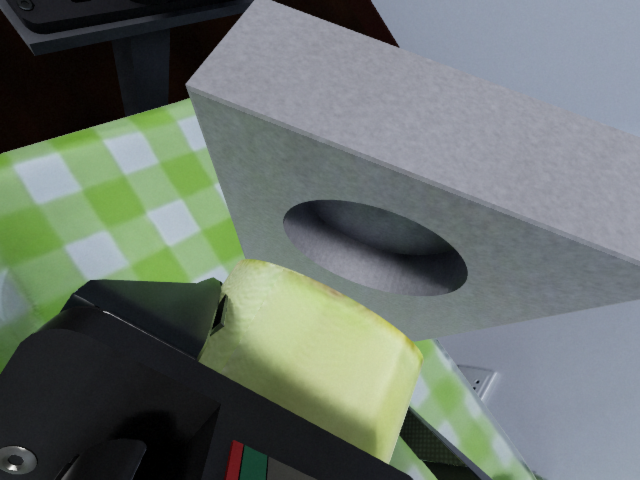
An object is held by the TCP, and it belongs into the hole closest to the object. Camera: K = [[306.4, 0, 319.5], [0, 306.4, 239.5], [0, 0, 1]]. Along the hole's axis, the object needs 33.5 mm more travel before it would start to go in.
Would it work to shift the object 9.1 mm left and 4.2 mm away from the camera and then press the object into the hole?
Not yet. That move goes the wrong way. Tilt the object's back end 6.3° right, pivoting on its leading end. Shift the object 9.1 mm right and 4.2 mm away from the camera. Then slide it straight in.
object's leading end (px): (324, 315)
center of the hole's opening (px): (367, 256)
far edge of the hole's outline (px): (355, 282)
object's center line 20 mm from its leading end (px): (301, 360)
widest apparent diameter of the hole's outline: 193 px
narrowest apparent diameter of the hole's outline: 78 px
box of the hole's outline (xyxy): [283, 200, 467, 296]
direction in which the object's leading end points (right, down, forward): [0.46, -0.80, 0.39]
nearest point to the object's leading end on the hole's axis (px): (343, 324)
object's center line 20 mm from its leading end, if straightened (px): (306, 363)
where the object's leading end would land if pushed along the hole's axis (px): (350, 246)
